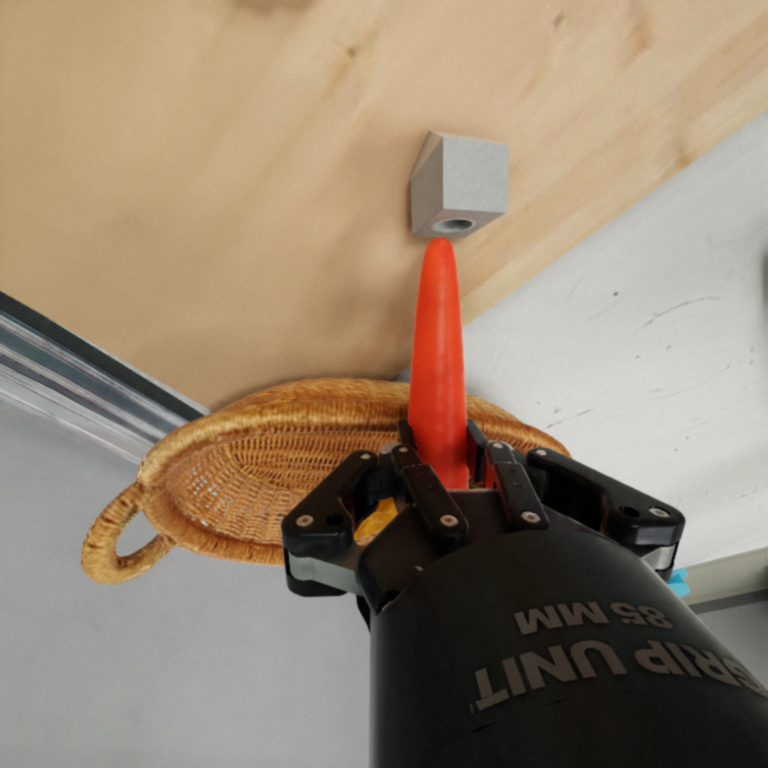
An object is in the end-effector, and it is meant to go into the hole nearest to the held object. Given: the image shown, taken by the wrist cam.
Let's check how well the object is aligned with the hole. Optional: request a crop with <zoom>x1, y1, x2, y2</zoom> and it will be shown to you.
<zoom>350, 200, 500, 350</zoom>
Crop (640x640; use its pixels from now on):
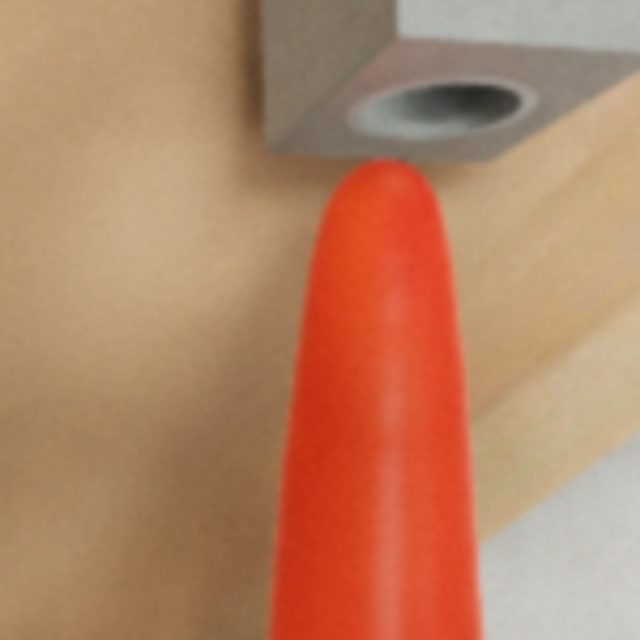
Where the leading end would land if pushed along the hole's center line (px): (380, 108)
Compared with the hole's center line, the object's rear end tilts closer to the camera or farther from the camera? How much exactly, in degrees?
Farther, 7°
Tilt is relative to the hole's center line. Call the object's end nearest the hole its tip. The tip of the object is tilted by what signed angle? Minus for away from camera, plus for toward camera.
+7°
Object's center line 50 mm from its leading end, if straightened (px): (384, 575)
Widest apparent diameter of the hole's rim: 161 px
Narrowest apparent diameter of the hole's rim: 49 px
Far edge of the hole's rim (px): (439, 134)
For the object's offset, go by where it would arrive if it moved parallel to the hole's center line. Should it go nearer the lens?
No
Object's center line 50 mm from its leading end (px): (384, 572)
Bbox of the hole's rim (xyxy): [361, 83, 522, 135]
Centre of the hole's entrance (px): (440, 110)
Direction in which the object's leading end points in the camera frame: [-0.05, -0.96, -0.26]
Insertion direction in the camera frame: [-0.03, -0.99, -0.14]
